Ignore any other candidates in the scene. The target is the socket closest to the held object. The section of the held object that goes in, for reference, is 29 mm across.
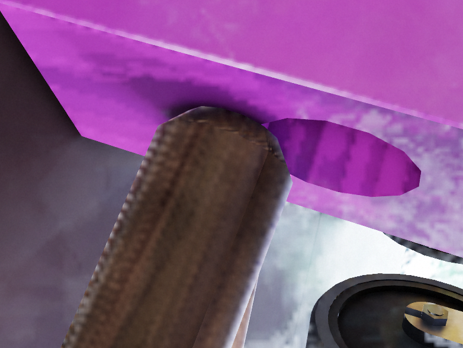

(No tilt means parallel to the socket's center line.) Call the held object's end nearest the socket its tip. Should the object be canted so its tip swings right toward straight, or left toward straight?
Left

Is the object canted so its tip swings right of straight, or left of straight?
Right

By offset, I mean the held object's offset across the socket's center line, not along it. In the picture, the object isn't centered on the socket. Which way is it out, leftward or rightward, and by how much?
Leftward, 20.4 mm

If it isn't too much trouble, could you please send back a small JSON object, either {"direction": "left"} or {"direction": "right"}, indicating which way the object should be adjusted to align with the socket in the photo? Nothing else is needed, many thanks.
{"direction": "right"}
